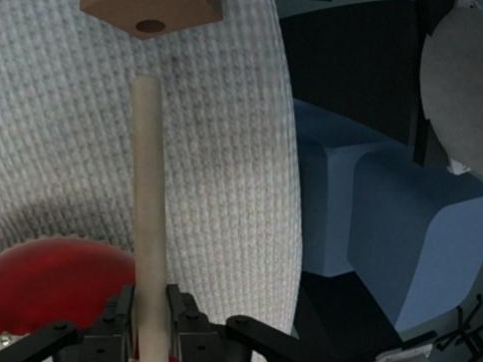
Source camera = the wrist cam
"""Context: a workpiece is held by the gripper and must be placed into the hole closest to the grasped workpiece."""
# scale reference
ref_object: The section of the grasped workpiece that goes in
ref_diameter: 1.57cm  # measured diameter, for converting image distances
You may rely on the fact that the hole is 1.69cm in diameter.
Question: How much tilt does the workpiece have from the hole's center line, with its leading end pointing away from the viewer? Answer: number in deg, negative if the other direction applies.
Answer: 8.9
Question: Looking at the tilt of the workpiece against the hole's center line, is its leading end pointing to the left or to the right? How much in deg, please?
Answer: Left, 0.6 degrees
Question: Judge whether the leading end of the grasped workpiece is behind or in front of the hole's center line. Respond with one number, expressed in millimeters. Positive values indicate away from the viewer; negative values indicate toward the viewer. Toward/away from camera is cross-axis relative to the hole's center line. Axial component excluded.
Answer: -0.9
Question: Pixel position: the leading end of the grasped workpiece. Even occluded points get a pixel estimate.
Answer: (146, 79)
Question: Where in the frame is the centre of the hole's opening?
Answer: (150, 26)
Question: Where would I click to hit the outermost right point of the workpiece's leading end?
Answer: (160, 79)
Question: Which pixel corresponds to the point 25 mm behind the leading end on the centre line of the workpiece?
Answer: (147, 121)
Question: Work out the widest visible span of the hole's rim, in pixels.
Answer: 30 px
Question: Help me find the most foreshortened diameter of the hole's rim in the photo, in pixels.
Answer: 13 px
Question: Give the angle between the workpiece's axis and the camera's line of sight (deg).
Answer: 61.7 degrees
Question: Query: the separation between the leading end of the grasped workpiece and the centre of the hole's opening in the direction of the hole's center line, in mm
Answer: 34.6 mm
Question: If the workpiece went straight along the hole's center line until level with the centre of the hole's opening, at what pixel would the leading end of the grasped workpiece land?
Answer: (145, 25)
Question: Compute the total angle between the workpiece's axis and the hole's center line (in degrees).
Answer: 9.0 degrees
